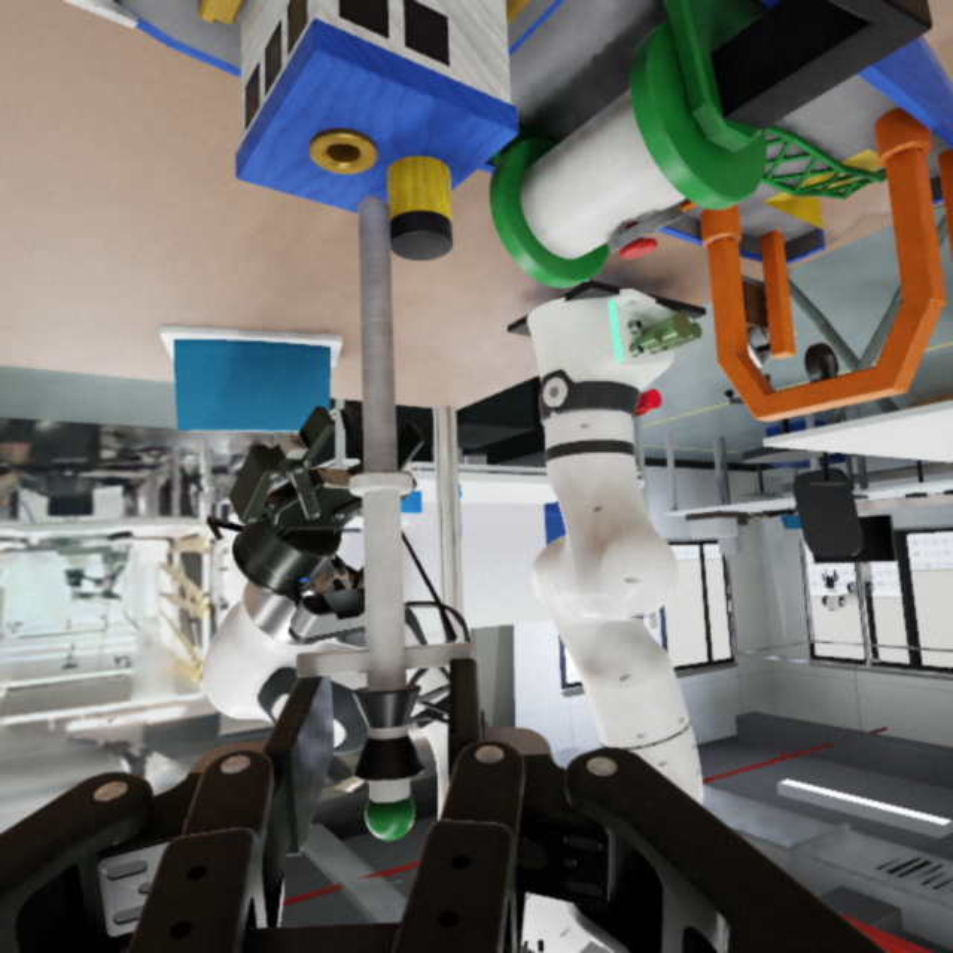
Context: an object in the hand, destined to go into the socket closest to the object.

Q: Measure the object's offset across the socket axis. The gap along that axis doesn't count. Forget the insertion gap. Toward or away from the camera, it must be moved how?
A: Toward the camera
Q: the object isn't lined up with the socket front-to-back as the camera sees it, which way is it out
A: back, away from the camera
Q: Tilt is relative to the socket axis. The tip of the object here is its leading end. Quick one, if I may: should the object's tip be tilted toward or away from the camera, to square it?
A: Toward
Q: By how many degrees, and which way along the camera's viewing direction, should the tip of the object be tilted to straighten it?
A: 2° toward the camera
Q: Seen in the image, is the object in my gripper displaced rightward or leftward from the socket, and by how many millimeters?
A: Rightward, 7.3 mm
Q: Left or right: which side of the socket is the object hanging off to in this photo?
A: right
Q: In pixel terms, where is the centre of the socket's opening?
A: [343, 156]
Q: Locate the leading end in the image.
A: [373, 200]
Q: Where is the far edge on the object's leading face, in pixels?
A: [373, 208]
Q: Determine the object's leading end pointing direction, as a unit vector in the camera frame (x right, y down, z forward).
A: [-0.05, -0.98, 0.17]
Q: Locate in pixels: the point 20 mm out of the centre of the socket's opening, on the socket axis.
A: [345, 231]
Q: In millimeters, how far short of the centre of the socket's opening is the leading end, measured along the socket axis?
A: 9.8 mm
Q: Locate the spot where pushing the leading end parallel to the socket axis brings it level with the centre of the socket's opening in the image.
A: [372, 165]
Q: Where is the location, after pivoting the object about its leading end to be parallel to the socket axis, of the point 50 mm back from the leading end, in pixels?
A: [378, 390]
